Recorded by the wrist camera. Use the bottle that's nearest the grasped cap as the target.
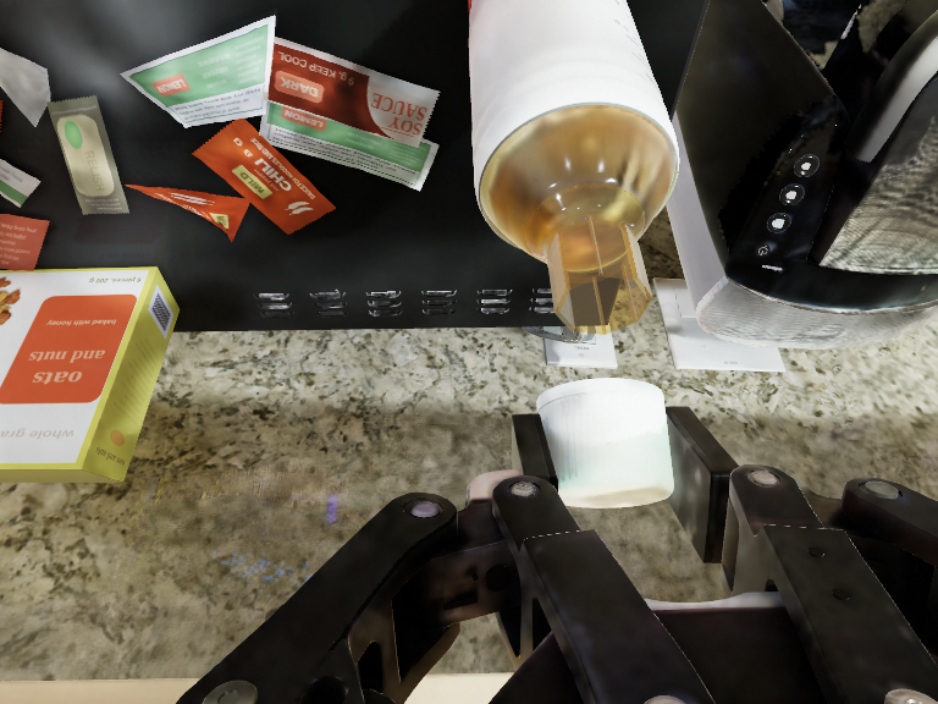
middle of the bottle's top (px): (602, 305)
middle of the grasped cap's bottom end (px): (598, 399)
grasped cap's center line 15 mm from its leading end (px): (602, 457)
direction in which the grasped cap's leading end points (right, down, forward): [0.02, -0.91, 0.41]

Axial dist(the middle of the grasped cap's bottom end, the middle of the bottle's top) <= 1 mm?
no
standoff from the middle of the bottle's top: 28 mm
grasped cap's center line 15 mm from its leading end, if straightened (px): (608, 452)
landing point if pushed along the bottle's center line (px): (583, 314)
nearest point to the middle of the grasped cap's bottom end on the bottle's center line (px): (620, 392)

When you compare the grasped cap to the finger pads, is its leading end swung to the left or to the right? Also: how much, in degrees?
right, 3°

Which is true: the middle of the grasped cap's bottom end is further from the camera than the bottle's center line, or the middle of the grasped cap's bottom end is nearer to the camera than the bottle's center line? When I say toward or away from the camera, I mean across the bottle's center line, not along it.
further

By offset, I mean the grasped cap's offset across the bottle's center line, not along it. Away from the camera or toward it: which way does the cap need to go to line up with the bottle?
toward

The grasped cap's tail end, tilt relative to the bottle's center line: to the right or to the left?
left

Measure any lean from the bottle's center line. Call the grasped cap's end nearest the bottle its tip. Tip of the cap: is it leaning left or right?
Right.

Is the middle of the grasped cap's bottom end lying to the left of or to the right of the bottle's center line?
left

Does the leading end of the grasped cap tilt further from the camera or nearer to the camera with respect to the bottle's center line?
nearer

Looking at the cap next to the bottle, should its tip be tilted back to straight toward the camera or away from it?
Its tip should be tilted back away from the camera.
